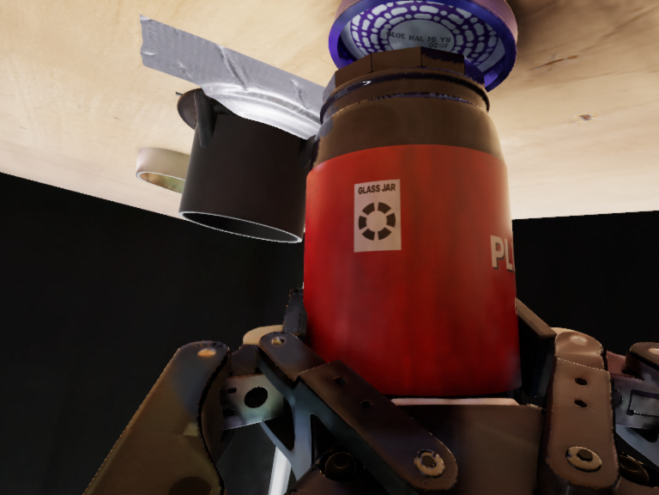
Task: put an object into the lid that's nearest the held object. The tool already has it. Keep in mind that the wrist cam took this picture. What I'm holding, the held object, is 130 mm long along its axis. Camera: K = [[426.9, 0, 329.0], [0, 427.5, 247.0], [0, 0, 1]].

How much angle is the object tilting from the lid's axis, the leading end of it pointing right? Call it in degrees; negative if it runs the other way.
-10
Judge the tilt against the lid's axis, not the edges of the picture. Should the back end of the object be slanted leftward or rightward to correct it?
It should be slanted leftward.
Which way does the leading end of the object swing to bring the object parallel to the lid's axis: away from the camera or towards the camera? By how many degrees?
towards, 1°
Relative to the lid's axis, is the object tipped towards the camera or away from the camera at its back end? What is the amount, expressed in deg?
towards, 1°
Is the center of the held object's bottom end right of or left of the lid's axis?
left
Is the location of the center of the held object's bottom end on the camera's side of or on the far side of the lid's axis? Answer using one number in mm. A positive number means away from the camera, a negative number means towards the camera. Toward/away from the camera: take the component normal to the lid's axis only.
+8
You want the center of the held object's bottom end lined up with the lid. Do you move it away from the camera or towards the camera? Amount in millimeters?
towards, 8 mm
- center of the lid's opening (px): (417, 59)
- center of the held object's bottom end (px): (401, 93)
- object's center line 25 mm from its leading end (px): (402, 155)
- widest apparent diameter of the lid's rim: 167 px
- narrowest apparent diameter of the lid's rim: 98 px
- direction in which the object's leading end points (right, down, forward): [0.01, -0.99, 0.16]
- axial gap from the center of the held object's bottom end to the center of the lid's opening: 10 mm
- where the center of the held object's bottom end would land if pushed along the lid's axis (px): (405, 70)
